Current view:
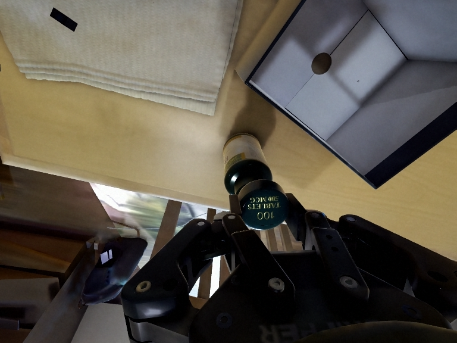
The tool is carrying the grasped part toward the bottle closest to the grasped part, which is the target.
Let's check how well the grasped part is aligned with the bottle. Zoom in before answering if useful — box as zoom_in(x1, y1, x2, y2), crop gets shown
zoom_in(200, 140, 310, 250)
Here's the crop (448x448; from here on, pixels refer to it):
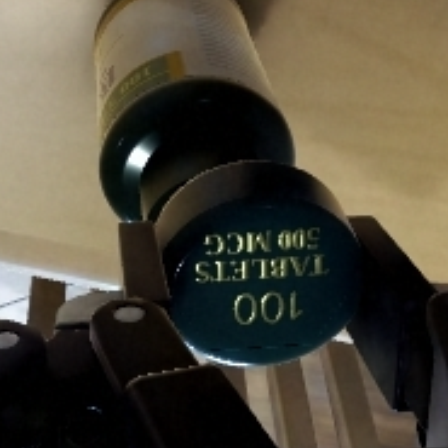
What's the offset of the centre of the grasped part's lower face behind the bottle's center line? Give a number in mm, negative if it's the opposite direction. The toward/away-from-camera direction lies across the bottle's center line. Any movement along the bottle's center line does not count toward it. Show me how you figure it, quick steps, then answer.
Leading end at [249, 242], bottle at [211, 229]
Gap along the axis ≈ 20.4 mm
Pushed straight on, it lands at [232, 184]
Its miss has a component of 38.9 px toward the viewer
Scale that way ≈ 3.49 px/mm
Offset = 38.9 / 3.49 = 11.1 mm
Answer: -11.1
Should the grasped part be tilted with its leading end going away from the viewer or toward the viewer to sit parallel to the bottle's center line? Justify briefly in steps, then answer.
Leading end at [249, 242]
10 mm back along its center line: [256, 273]
If it were straight, that would be at [258, 276]
The difference has a component of 3.0 px toward the viewer
At about 3.9 px/mm, that's 3.0 / 3.9 = 0.8 mm
Its rear end leans asin(0.8 / 10) = 5° that way, so its leading end points away from the viewer
Answer: Toward
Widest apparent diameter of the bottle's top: 133 px
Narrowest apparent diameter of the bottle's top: 103 px
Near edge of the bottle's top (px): [197, 176]
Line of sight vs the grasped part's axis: 37 degrees
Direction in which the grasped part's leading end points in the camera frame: [0.00, -0.46, 0.89]
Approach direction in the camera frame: [-0.04, -0.52, 0.85]
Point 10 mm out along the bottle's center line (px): [217, 257]
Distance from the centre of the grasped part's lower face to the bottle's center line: 13.3 mm
